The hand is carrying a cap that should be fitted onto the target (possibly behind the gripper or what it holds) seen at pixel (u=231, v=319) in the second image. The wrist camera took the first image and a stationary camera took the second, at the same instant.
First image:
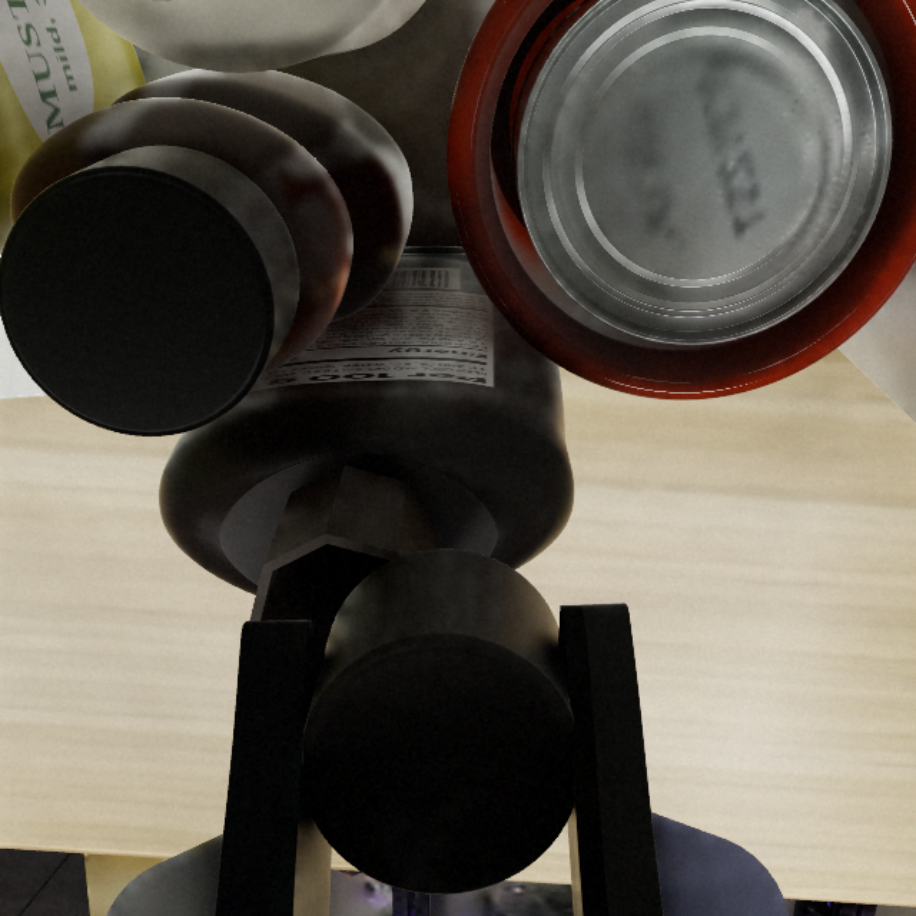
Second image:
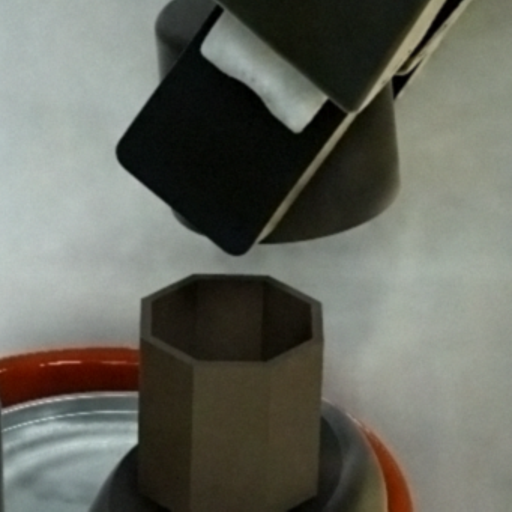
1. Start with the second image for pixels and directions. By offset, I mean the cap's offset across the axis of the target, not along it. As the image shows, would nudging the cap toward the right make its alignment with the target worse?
Yes
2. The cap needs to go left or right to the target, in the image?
Left
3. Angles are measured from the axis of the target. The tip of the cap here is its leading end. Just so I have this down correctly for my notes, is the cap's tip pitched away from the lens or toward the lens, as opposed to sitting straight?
Toward
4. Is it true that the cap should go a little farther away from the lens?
No
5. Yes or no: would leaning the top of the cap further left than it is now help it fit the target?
no
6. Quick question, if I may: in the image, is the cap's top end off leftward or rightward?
It is off 8° leftward.
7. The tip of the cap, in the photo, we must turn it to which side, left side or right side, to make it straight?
left
